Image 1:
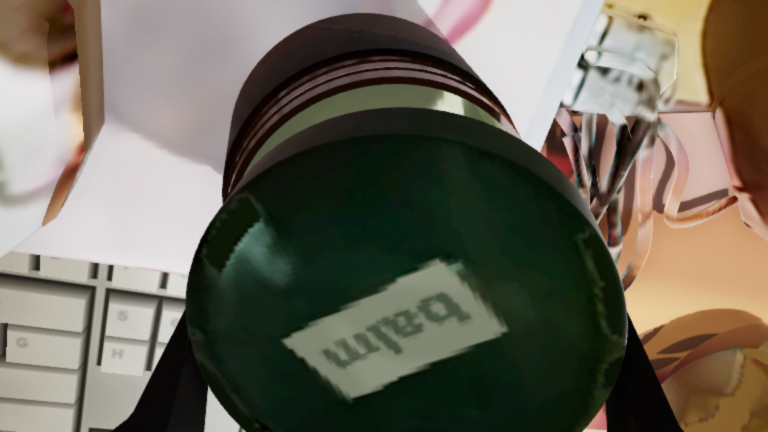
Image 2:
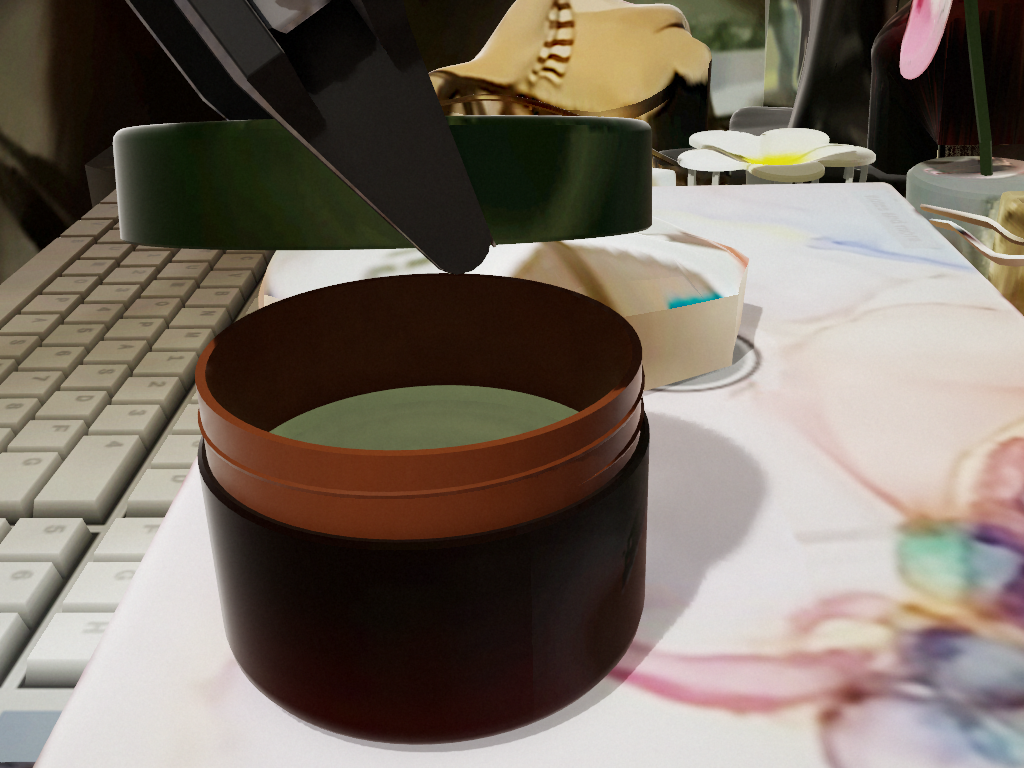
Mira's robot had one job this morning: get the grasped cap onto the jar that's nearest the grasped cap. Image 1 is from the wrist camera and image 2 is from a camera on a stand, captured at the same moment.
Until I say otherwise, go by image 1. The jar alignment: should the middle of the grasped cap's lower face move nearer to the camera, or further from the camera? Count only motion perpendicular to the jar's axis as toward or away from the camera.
nearer

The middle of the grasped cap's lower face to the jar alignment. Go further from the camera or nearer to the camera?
nearer

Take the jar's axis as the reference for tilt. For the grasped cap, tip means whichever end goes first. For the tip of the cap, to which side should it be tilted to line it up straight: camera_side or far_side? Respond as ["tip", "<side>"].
["tip", "camera_side"]

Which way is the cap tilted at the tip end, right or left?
Right
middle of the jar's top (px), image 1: x=387, y=229
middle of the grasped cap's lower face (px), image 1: x=404, y=297
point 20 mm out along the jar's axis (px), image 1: x=402, y=281
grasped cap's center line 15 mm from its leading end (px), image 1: x=399, y=344
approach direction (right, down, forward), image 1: [-0.15, -0.51, 0.84]
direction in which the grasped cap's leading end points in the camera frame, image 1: [0.09, -0.45, 0.89]
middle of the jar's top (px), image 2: x=420, y=348
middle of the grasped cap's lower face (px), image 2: x=392, y=230
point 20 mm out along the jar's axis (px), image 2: x=413, y=233
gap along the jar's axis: 20.9 mm
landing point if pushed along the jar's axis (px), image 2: x=400, y=352
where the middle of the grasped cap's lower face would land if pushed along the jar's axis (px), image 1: x=388, y=241
